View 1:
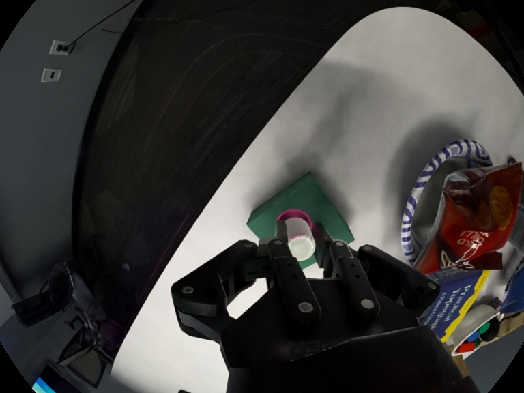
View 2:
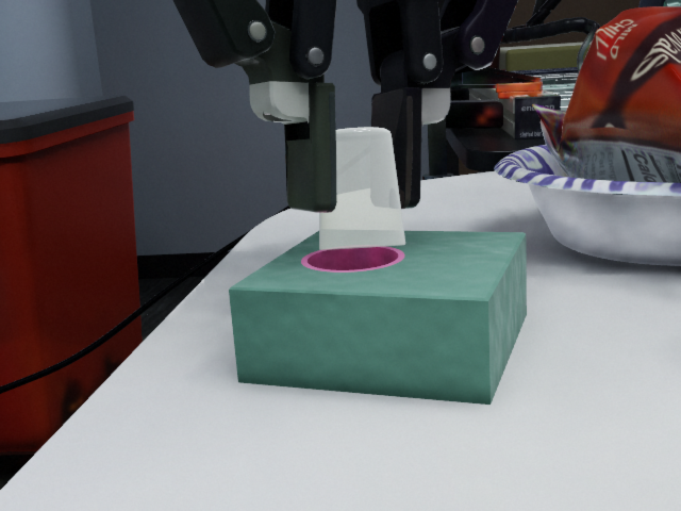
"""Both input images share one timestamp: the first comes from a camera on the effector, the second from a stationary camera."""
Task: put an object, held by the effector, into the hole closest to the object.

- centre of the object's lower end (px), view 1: (294, 231)
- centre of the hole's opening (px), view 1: (293, 225)
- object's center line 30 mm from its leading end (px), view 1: (300, 245)
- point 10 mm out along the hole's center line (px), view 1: (293, 231)
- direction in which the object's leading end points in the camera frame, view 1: [0.02, -0.18, 0.98]
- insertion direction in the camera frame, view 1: [0.14, -0.36, 0.92]
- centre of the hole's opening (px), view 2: (352, 257)
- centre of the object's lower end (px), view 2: (362, 247)
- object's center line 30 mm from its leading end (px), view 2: (356, 150)
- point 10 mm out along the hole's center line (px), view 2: (350, 226)
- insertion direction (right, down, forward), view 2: [0.06, 0.97, 0.25]
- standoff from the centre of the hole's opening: 3.8 mm
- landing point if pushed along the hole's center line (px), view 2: (363, 259)
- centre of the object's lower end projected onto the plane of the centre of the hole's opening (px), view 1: (294, 229)
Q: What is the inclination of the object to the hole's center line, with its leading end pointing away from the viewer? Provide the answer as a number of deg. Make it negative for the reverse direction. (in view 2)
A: -13.2
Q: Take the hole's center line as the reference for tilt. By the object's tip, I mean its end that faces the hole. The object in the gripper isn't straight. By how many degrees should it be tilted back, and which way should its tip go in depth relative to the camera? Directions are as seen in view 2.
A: 13.2°, tip away from the camera
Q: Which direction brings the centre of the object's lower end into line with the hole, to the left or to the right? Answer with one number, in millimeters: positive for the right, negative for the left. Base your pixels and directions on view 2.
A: -3.2
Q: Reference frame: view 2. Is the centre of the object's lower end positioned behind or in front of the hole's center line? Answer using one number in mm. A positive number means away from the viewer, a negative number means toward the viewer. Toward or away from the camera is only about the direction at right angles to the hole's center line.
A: -2.8
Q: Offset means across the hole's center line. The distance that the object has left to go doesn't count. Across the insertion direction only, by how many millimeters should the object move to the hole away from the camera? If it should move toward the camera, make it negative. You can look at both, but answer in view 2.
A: +2.8 mm
